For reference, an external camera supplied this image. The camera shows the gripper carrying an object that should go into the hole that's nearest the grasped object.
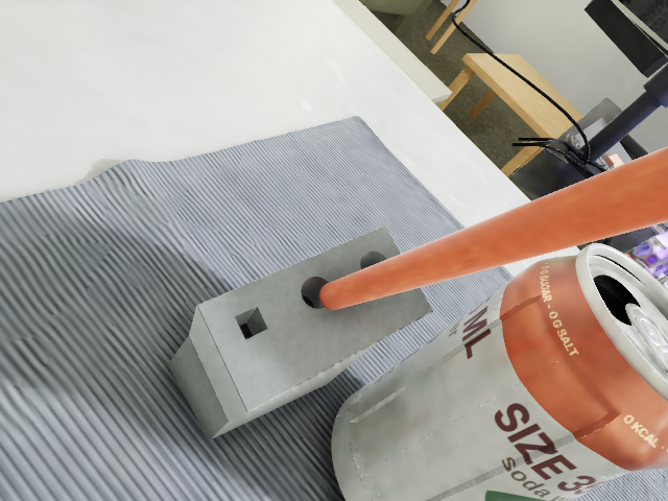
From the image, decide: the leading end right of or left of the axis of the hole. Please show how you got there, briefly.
Leading end at (331, 296), hole at (317, 292)
Gap along the axis ≈ 0.7 mm
Pushed straight in, it lands at (330, 297)
Its miss has a component of 13.5 px right
Scale that way ≈ 3.24 px/mm
Offset = 13.5 / 3.24 = 4.2 mm
So: Right

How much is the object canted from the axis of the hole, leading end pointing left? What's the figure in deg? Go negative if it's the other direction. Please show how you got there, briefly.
Leading end at (331, 296)
50 mm back along its center line: (423, 266)
If it were straight, that would be at (404, 230)
The difference has a component of 18.5 px right
At about 4.41 px/mm, that's 18.5 / 4.41 = 4.2 mm
Its rear end leans asin(4.2 / 50) = 5° that way, so its leading end points left
So: +5

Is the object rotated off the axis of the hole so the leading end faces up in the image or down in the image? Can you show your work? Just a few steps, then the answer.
Leading end at (331, 296)
50 mm back along its center line: (423, 266)
If it were straight, that would be at (404, 230)
The difference has a component of 31.6 px down in the image
At about 4.49 px/mm, that's 31.6 / 4.49 = 7.0 mm
Its rear end leans asin(7.0 / 50) = 8° that way, so its leading end points up in the image
So: Up

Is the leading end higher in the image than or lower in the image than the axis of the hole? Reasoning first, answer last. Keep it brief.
Leading end at (331, 296), hole at (317, 292)
Gap along the axis ≈ 0.7 mm
Pushed straight in, it lands at (330, 297)
Its miss has a component of 3.7 px down in the image
Scale that way ≈ 3.24 px/mm
Offset = 3.7 / 3.24 = 1.1 mm
So: Lower
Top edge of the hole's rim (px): (317, 276)
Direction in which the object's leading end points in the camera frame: [-0.38, 0.21, 0.90]
